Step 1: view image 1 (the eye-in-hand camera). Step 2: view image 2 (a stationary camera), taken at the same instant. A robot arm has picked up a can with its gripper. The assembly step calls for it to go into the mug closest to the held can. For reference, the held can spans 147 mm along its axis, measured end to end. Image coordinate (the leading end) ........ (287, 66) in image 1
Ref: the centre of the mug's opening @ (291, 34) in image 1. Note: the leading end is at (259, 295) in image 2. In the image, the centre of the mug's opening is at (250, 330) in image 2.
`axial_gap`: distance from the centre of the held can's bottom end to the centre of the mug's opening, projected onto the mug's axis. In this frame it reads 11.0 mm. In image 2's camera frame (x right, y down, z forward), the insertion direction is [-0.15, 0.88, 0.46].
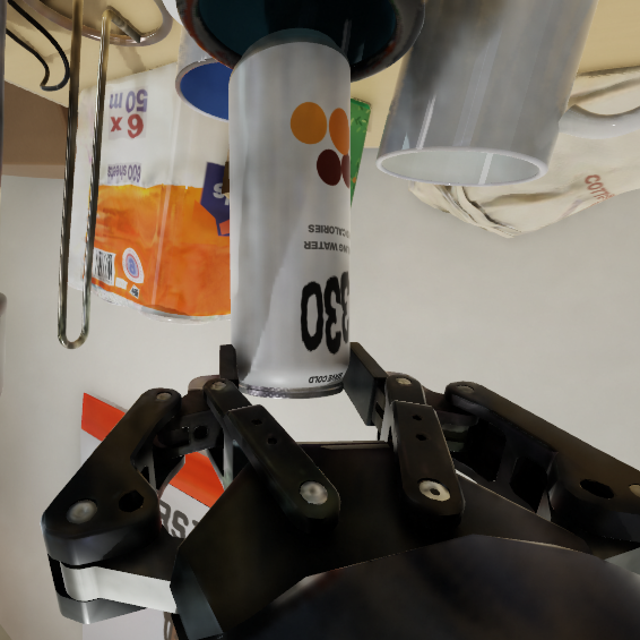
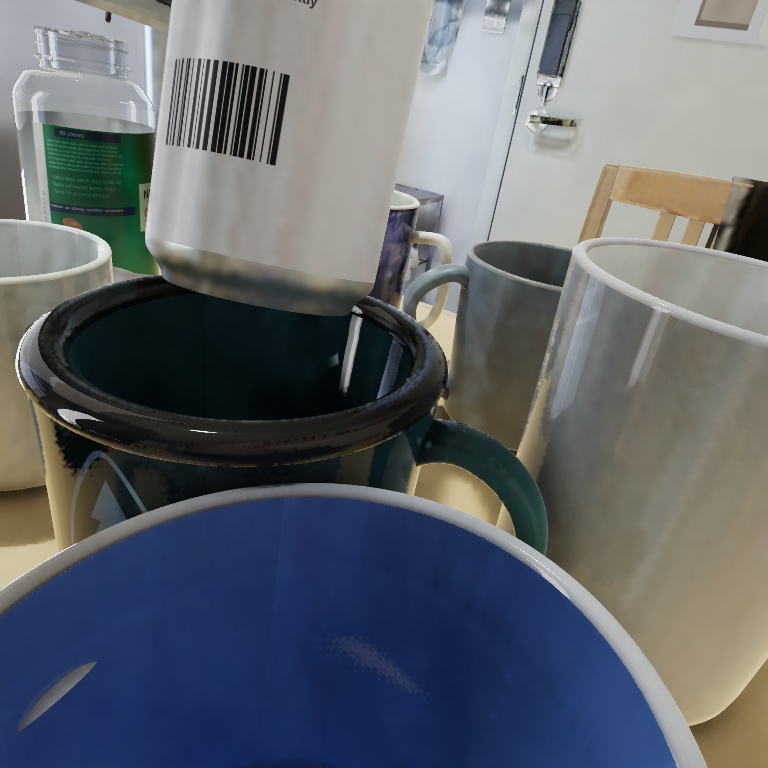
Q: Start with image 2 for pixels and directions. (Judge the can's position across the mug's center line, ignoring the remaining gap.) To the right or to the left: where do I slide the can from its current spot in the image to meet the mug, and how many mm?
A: To the left, 2 mm
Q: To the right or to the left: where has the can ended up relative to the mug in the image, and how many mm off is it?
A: To the right, 2 mm
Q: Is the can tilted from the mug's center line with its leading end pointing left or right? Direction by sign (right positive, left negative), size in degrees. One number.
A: -6
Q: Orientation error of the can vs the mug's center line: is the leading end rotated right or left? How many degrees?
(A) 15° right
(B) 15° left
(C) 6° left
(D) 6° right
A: C
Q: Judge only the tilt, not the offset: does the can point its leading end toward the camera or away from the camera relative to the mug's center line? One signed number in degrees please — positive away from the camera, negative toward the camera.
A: -14
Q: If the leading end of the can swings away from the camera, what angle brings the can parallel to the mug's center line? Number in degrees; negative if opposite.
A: 14
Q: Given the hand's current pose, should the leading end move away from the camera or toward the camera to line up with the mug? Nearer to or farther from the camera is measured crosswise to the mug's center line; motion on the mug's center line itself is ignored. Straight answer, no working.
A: Away
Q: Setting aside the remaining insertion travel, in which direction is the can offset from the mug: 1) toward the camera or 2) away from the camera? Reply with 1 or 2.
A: 1
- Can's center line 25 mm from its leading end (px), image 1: (288, 121)
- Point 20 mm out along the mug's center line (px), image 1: (283, 84)
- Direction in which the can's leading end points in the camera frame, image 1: [-0.02, -1.00, -0.02]
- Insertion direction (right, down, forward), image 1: [0.15, -0.96, -0.22]
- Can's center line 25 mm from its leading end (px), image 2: (277, 190)
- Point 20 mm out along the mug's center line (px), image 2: (254, 254)
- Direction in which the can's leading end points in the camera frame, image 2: [-0.21, 0.95, 0.21]
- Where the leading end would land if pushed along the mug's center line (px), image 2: (257, 336)
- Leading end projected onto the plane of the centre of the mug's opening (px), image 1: (292, 39)
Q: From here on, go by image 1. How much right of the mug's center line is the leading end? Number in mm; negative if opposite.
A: 1
